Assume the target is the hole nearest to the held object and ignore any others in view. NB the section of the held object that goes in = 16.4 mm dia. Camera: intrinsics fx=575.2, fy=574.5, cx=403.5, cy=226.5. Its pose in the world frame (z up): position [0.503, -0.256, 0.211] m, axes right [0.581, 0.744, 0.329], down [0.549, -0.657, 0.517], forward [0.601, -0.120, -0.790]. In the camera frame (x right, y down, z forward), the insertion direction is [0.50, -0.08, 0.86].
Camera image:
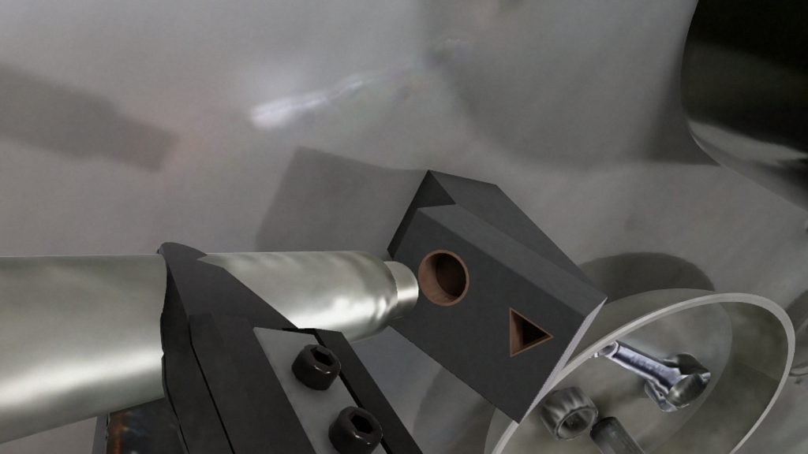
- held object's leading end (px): [392, 289]
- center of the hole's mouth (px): [442, 277]
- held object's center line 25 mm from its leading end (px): [345, 296]
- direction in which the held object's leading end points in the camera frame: [0.45, 0.03, 0.89]
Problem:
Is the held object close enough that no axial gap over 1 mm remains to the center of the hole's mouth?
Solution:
no
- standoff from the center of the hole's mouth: 35.4 mm
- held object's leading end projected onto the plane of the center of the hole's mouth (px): [445, 272]
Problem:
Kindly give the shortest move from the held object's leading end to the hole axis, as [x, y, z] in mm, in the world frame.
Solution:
[1.0, -2.0, 0.2]
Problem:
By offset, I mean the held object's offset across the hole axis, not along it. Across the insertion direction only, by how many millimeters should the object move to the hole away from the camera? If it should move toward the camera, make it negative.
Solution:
+1.7 mm
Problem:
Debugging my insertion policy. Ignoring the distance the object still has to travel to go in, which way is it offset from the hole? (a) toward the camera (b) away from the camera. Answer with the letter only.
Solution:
a
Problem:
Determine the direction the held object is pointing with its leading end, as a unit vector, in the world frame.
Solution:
[0.81, 0.21, -0.54]
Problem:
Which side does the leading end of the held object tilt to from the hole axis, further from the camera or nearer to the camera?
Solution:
further
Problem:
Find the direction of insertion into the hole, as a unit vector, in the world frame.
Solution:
[0.77, 0.32, -0.56]
